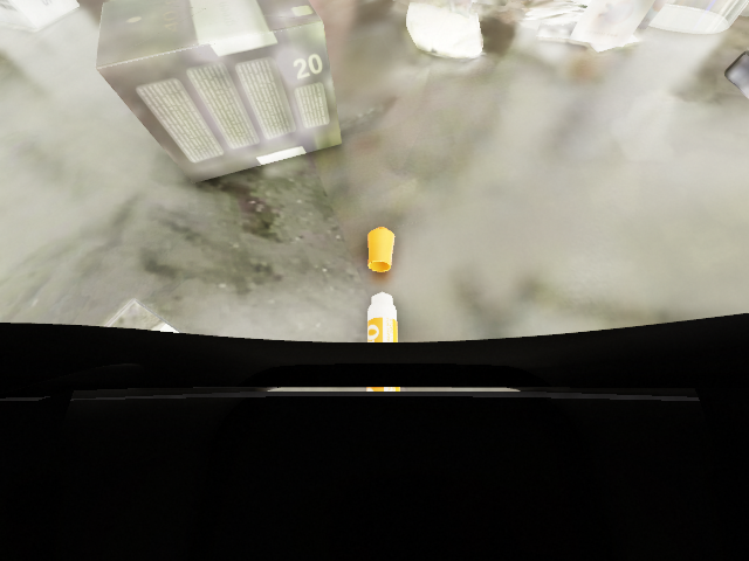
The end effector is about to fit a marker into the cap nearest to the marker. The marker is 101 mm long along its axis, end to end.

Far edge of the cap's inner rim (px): [379, 271]
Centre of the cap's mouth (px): [379, 266]
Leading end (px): [381, 292]
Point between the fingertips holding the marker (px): [383, 485]
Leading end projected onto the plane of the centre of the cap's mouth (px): [383, 264]
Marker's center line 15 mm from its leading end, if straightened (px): [380, 315]

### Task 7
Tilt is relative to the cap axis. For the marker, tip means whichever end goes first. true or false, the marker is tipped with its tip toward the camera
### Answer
false

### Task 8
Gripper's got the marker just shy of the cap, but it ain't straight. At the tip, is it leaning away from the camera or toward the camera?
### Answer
Away

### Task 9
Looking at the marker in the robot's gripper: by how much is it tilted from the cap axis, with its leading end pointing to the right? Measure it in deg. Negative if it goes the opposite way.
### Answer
-4

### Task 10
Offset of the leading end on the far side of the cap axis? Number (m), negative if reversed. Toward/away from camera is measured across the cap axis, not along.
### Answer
-0.0030

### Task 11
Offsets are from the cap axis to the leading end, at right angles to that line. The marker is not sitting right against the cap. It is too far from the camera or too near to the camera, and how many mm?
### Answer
Too near to the camera, by 3.0 mm.
